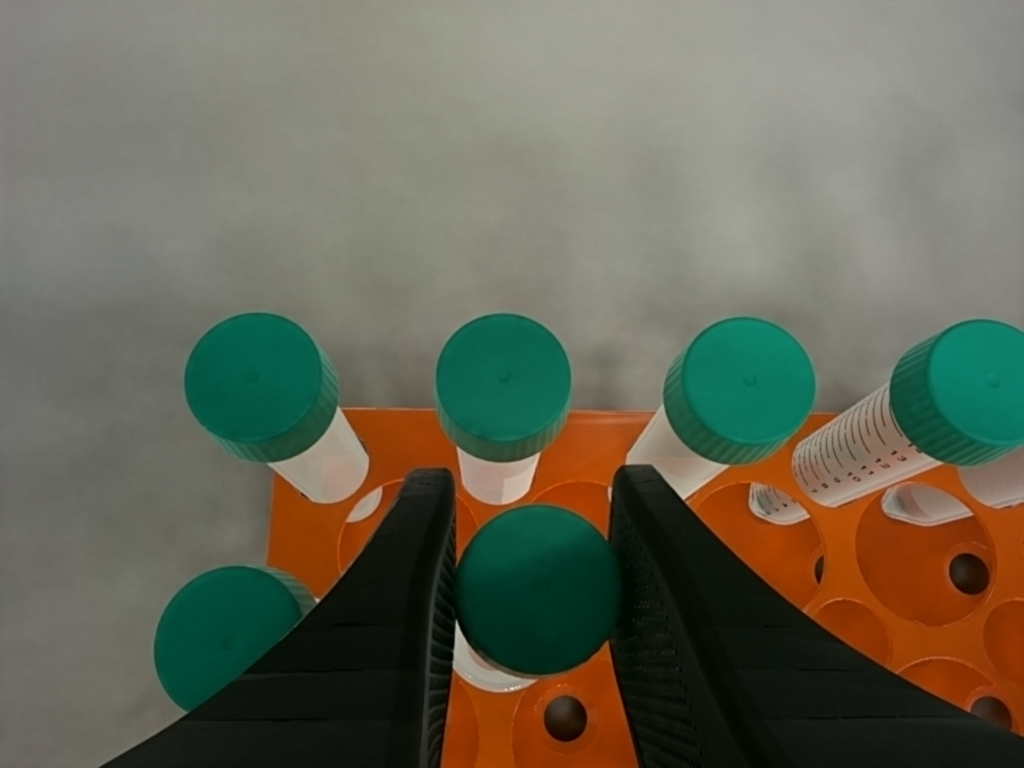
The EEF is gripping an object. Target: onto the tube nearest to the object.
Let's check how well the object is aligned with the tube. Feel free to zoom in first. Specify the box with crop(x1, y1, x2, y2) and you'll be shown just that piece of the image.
crop(340, 390, 690, 740)
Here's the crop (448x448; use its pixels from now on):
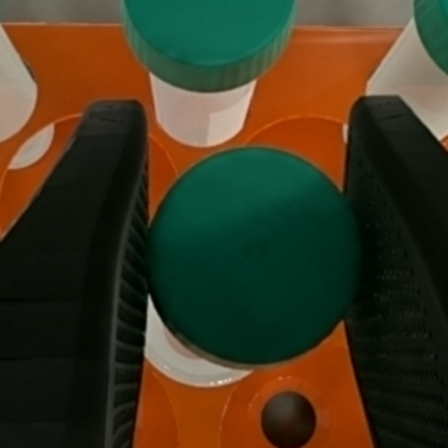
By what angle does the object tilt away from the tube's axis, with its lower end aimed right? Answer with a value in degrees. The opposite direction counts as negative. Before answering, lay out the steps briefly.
Lower end at (249, 259)
10 mm back along its center line: (254, 252)
If it were straight, that would be at (255, 252)
The difference has a component of 0.5 px left
At about 10.76 px/mm, that's 0.5 / 10.76 = 0.0 mm
Its top leans asin(0.0 / 10) = 0° that way
Answer: 0
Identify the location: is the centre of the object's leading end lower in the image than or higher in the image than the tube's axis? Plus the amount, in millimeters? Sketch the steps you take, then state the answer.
Lower end at (249, 259), tube at (206, 303)
Gap along the axis ≈ 5.3 mm
Pushed straight on, it lands at (246, 262)
Its miss has a component of 40.8 px up in the image
Scale that way ≈ 9.79 px/mm
Offset = 40.8 / 9.79 = 4.2 mm
Answer: higher, 4.2 mm
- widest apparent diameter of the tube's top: 163 px
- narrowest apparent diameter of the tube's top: 155 px
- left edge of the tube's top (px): (127, 303)
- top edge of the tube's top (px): (207, 222)
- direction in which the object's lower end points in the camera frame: [-0.02, 0.29, 0.96]
